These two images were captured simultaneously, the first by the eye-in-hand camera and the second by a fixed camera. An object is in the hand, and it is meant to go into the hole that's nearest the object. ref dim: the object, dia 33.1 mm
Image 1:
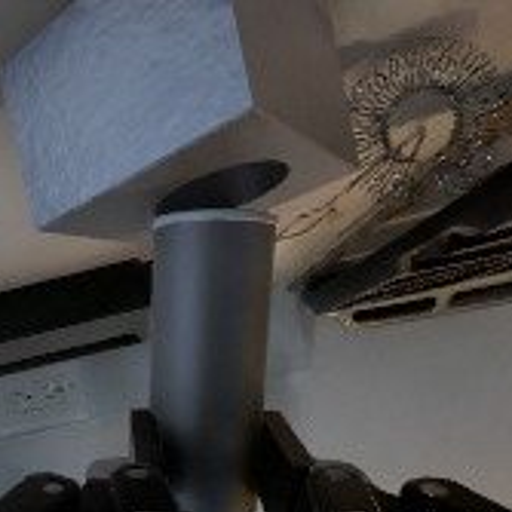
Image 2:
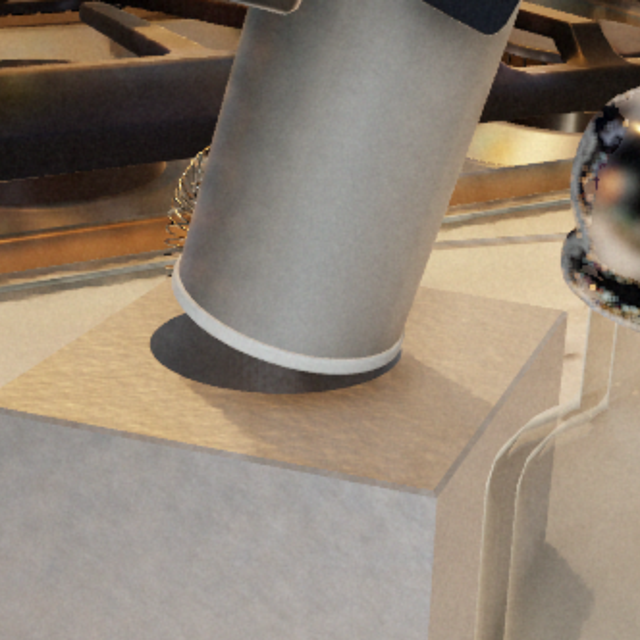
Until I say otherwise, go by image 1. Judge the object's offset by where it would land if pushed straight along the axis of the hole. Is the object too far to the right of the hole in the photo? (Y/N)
N
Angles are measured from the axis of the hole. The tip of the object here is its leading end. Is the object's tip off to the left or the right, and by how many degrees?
The right, 15°
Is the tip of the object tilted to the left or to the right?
The tip is tilted to the right.
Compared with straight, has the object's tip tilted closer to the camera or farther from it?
Closer to the camera.
